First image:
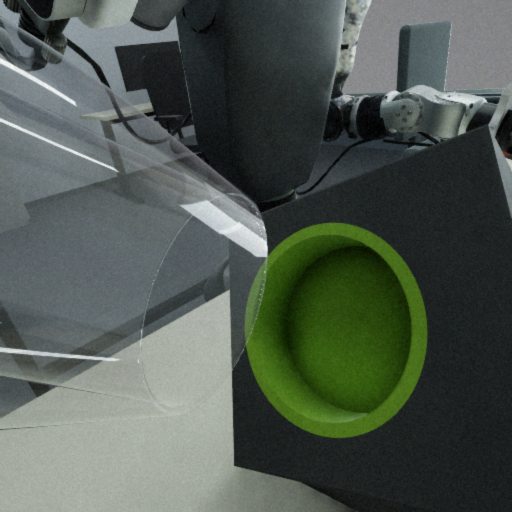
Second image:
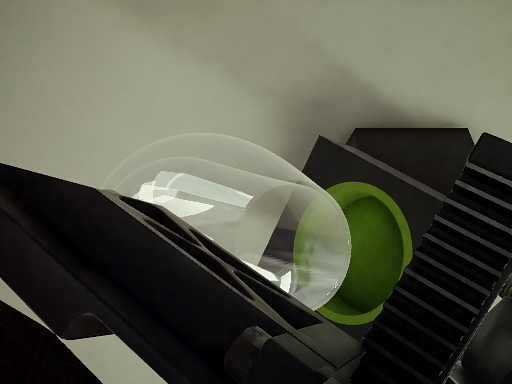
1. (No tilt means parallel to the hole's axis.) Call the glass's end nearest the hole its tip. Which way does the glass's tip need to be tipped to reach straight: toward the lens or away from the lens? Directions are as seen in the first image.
Away from the lens, by 8°.
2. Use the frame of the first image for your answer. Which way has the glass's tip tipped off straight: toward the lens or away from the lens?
Toward the lens, by 8°.
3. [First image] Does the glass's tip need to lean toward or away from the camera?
It needs to lean away from the camera.
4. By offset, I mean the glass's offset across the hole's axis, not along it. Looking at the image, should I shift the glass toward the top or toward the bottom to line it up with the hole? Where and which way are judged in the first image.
Shift it toward the bottom of the image.
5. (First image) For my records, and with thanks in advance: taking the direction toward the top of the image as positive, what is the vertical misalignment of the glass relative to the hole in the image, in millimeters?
+5.8 mm
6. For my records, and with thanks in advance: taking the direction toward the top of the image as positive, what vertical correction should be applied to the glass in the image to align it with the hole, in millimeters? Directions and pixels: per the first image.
-5.8 mm
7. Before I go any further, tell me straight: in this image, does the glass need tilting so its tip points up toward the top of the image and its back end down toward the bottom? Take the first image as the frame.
Yes
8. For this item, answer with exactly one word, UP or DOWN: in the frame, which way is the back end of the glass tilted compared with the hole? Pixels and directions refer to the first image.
UP
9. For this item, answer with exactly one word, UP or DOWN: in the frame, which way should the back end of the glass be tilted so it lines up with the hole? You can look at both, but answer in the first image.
DOWN
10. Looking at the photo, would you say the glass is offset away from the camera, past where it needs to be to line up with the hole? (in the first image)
Yes
